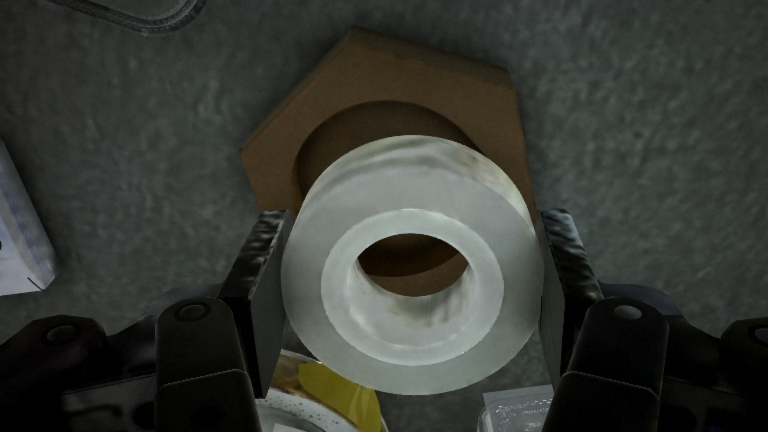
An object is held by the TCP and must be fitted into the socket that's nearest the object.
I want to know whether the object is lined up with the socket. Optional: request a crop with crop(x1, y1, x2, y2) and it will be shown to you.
crop(240, 0, 650, 410)
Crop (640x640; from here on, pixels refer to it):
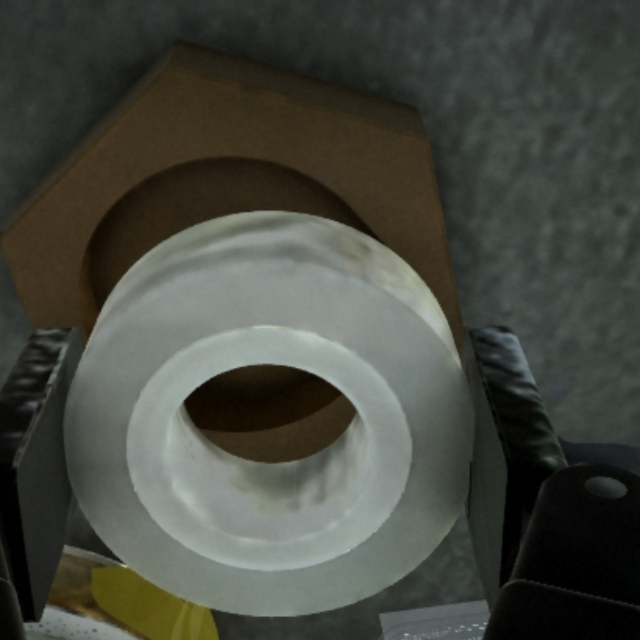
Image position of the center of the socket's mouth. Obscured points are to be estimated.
(237, 303)
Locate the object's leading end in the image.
(278, 384)
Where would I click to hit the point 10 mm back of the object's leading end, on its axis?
(277, 418)
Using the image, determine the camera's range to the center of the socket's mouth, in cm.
18.7 cm
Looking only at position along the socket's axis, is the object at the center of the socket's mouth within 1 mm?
No
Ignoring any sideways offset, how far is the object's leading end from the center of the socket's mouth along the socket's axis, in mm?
35 mm
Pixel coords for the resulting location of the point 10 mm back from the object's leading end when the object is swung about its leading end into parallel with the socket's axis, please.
(277, 422)
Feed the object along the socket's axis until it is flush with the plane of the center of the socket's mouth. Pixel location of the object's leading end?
(278, 283)
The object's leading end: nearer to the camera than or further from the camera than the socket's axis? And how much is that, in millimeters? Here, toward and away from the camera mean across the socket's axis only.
Nearer, 4 mm
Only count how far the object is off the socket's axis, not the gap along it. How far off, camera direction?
4 mm too close to the camera.
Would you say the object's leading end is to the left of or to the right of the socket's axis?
Right
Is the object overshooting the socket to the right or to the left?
right
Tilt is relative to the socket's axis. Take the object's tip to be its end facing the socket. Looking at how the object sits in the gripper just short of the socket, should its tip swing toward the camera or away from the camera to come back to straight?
Its tip should swing 3° toward the camera.
